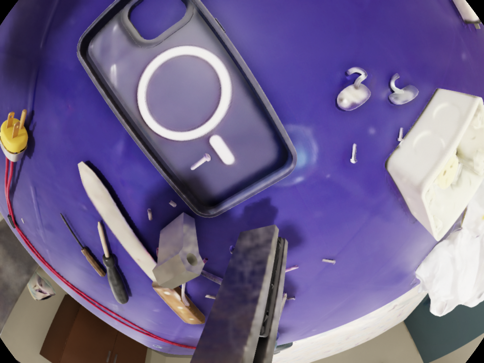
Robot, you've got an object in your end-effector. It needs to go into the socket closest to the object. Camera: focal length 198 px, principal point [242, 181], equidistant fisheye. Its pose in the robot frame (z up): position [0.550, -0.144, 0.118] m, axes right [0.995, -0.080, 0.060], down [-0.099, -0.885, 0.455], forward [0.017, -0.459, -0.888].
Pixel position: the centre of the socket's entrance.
[192, 259]
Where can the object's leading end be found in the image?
[231, 250]
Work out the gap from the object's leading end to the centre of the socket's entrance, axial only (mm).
28 mm
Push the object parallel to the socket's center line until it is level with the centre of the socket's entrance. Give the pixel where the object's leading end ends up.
[196, 270]
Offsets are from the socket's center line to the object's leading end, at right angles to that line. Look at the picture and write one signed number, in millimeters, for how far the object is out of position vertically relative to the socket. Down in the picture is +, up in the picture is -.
+7 mm
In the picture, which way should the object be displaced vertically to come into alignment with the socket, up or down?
Up
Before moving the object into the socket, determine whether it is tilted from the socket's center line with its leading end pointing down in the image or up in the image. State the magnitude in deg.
Hard to tell from this view: somewhere between 34° up and 5° down. I'd look again from closer, or from another side.
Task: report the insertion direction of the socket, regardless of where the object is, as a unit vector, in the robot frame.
[-0.82, -0.57, 0.00]
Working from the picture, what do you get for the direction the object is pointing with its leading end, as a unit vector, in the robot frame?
[-0.88, -0.46, -0.12]
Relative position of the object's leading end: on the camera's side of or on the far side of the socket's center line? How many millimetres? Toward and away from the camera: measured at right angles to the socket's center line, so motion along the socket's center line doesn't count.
camera's side, 2 mm
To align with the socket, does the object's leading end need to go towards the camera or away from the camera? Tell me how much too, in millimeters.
away, 2 mm
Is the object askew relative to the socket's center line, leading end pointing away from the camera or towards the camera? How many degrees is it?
Hard to tell from this view: probably between 9° towards and 29° away. I'd look again from closer, or from another side.
